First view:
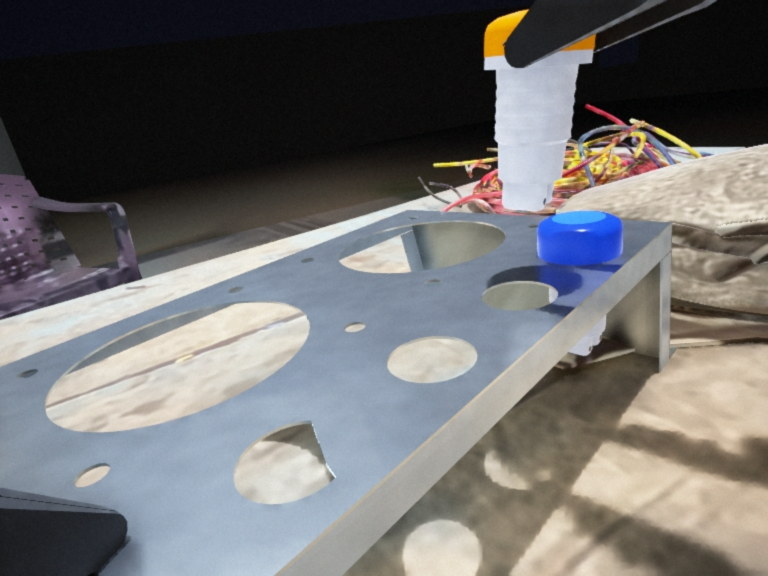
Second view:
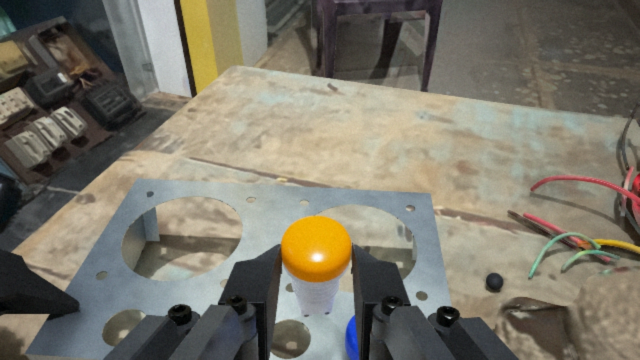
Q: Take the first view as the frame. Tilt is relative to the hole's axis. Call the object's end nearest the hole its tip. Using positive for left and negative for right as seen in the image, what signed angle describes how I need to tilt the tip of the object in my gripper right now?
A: -6°
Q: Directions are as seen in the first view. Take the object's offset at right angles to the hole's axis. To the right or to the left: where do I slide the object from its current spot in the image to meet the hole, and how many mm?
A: To the left, 3.7 mm
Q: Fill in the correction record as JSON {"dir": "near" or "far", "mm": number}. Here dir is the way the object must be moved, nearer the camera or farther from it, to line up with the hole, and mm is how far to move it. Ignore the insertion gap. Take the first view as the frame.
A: {"dir": "near", "mm": 12.4}
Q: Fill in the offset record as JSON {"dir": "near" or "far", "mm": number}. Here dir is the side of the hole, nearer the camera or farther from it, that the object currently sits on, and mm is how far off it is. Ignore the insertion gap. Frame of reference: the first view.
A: {"dir": "far", "mm": 12.4}
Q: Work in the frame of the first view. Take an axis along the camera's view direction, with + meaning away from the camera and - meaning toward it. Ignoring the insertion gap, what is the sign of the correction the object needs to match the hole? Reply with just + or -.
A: -
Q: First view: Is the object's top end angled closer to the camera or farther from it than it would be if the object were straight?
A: It's angled closer to the camera.
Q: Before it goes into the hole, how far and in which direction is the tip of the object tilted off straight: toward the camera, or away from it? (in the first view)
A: 2° away from the camera
